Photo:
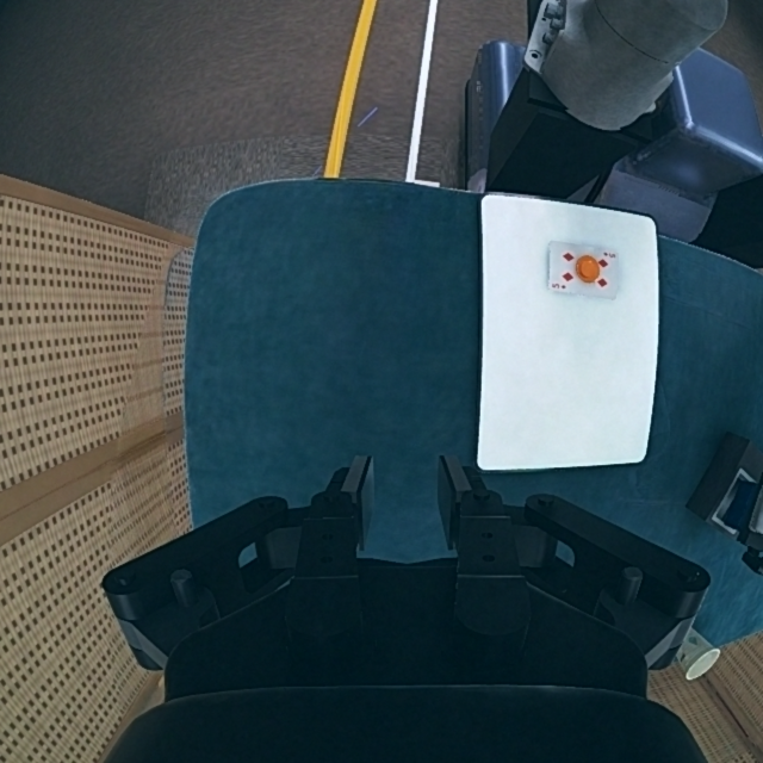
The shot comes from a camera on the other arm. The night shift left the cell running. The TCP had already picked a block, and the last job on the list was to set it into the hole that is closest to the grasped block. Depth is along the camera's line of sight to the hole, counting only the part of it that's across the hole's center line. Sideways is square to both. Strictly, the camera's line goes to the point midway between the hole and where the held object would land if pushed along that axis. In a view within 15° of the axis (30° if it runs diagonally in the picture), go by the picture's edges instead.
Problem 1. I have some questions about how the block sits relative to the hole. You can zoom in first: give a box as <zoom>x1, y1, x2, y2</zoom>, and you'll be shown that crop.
<zoom>643, 450, 763, 570</zoom>
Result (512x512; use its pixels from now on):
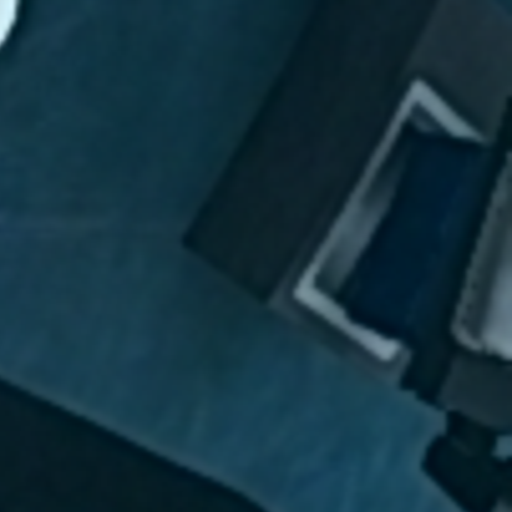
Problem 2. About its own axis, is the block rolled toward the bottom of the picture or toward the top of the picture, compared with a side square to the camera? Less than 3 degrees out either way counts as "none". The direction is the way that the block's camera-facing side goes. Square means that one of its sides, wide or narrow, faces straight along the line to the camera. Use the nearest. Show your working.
Across its leading end, its midline runs from (405, 347) to (478, 162)
Square to the camera, that would run from (414, 350) to (469, 158)
So it's rolled about 8° toward the top of the picture
So: Up
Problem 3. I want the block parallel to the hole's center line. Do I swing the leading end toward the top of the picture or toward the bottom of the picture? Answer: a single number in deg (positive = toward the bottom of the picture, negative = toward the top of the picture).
-8
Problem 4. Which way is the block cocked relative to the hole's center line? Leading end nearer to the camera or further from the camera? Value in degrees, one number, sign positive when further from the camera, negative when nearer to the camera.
23
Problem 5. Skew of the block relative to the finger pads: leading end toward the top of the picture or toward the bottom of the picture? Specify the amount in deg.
Hard to tell from this view: somewhere between 35 degrees up and 40 degrees down. I'd look again from closer, or from another side.
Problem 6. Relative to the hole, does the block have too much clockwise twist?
No.
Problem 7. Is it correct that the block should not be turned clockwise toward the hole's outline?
No
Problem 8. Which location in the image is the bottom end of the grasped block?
(443, 254)
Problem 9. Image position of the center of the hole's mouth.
(405, 226)
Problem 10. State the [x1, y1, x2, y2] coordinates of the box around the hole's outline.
[309, 99, 491, 343]
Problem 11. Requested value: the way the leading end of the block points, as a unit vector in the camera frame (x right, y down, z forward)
[0.33, 0.16, 0.93]
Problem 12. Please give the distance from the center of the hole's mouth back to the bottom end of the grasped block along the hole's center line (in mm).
21.3
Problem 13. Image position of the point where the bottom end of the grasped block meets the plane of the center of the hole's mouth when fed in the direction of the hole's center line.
(403, 230)
